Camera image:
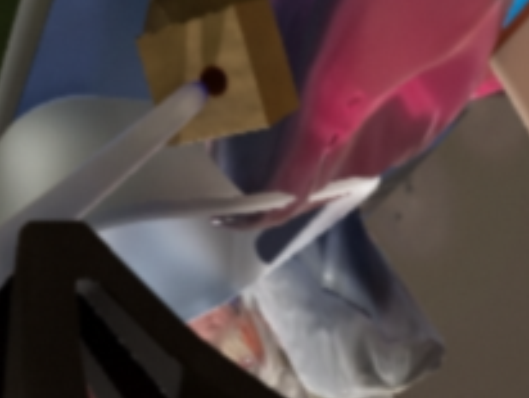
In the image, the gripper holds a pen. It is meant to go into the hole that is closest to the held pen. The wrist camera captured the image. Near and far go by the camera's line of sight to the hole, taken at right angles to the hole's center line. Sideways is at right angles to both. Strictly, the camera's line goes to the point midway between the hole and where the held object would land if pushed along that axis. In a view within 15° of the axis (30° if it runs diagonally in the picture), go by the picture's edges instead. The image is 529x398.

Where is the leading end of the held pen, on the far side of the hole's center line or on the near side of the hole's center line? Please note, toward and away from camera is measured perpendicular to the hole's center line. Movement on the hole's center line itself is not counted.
far side
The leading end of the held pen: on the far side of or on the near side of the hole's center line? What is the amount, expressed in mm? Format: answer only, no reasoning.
far side, 5 mm
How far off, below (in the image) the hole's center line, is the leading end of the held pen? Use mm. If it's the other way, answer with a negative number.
1
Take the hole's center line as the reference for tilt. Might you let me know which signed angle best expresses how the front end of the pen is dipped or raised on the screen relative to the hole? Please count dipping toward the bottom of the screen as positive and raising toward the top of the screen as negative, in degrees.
-9°
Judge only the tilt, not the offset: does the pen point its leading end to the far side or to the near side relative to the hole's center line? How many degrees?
far side, 5 degrees
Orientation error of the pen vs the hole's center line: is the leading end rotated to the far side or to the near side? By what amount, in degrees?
far side, 5 degrees
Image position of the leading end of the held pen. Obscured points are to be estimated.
(198, 91)
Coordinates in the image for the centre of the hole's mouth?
(213, 81)
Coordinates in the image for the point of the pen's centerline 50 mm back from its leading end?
(121, 157)
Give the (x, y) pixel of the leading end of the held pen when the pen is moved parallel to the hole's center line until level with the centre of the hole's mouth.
(202, 89)
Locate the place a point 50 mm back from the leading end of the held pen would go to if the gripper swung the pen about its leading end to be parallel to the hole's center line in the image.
(96, 132)
